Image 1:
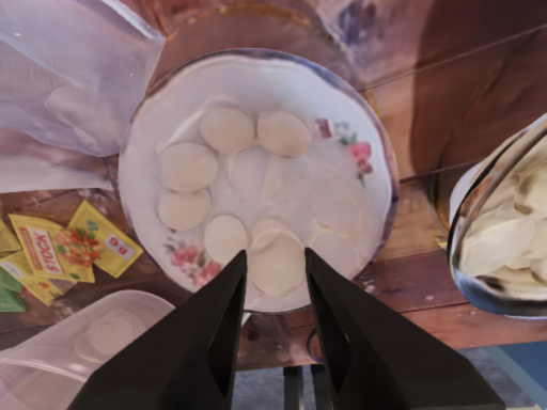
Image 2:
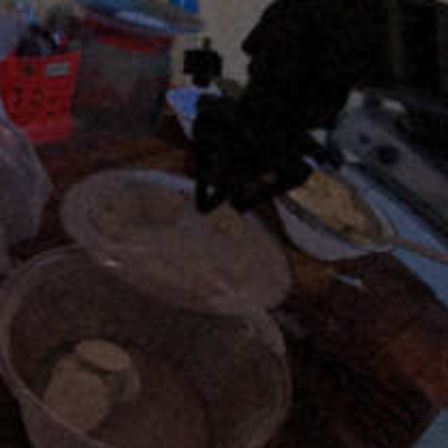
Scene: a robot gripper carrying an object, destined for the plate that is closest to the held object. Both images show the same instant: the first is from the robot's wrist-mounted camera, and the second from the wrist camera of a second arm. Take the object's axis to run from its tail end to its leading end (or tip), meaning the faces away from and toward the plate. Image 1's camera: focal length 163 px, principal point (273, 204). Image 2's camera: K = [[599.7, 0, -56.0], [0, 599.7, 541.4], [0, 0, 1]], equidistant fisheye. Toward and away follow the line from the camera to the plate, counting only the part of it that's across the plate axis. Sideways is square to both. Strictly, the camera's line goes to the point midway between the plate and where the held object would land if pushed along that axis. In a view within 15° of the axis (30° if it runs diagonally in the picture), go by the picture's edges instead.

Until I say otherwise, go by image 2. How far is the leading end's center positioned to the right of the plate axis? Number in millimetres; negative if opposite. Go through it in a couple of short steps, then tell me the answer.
Leading end at (221, 219), plate at (185, 235)
Gap along the axis ≈ 29.0 mm
Pushed straight in, it lands at (211, 244)
Its miss has a component of 27.8 px to the right
Scale that way ≈ 1.12 px/mm
Offset = 27.8 / 1.12 = 24.8 mm
Answer: 24.8

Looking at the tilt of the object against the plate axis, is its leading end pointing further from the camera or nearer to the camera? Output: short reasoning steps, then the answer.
If it were straight, the object would be seen about 62° from end-on
It's seen about 57° from end-on
Its tail end leans 62 - 57 = 5° nearer to the camera, so its leading end points further from the camera
Answer: Further

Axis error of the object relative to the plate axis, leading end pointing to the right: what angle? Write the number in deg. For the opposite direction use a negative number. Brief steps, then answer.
Leading end at (221, 219)
10 mm back along its center line: (225, 211)
If it were straight, that would be at (224, 210)
The difference has a component of 1.2 px to the right
At about 1.17 px/mm, that's 1.2 / 1.17 = 1.0 mm
Its tail end leans asin(1.0 / 10) = 6° that way, so its leading end points to the left
Answer: -6
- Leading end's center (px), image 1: (276, 263)
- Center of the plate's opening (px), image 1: (254, 224)
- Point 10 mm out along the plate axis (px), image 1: (252, 229)
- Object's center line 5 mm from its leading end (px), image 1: (275, 268)
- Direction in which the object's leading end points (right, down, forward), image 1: [0.06, -0.46, 0.89]
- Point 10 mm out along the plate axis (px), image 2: (188, 226)
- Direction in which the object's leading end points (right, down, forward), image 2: [-0.05, 0.31, 0.95]
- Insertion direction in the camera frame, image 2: [0.00, 0.43, 0.90]
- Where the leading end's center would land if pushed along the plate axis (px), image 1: (277, 240)

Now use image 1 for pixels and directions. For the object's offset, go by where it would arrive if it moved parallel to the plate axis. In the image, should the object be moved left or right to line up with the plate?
Left

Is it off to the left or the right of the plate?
right
